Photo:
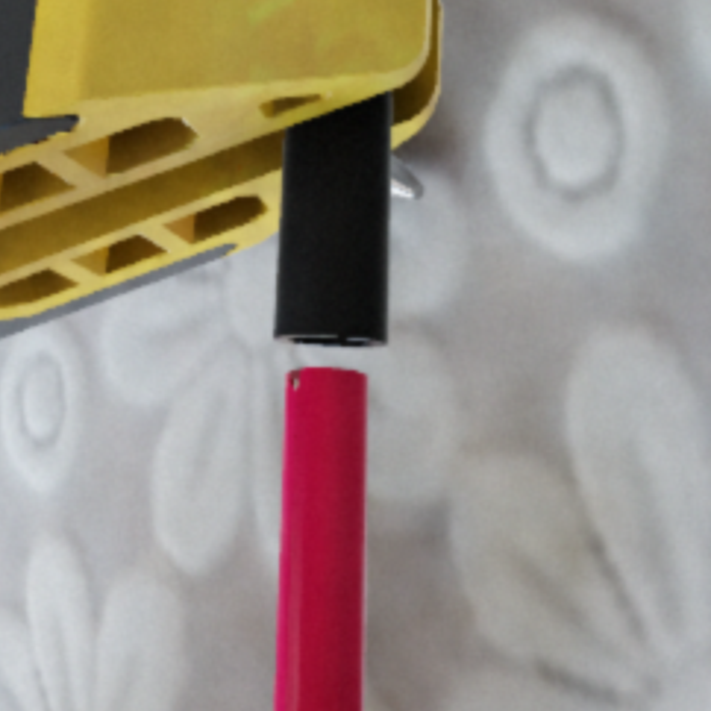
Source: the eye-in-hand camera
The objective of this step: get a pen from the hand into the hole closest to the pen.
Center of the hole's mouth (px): (330, 342)
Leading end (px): (327, 375)
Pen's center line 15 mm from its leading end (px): (323, 551)
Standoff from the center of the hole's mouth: 3.1 mm
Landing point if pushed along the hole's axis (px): (328, 341)
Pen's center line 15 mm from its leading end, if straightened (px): (321, 552)
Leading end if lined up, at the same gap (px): (329, 376)
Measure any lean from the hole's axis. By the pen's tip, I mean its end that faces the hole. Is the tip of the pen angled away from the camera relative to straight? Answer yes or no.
yes
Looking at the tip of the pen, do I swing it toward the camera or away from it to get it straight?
Toward
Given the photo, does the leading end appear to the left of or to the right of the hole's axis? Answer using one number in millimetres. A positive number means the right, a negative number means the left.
-0.2
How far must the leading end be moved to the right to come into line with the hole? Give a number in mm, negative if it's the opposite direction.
0.2
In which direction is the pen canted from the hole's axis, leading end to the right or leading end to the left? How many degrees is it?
1° left
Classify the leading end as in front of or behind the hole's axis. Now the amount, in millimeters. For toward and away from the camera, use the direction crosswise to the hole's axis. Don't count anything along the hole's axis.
Can't tell exactly from this view: probably between 9.0 mm in front and 3.0 mm behind. I'd look again from closer, or from another side.
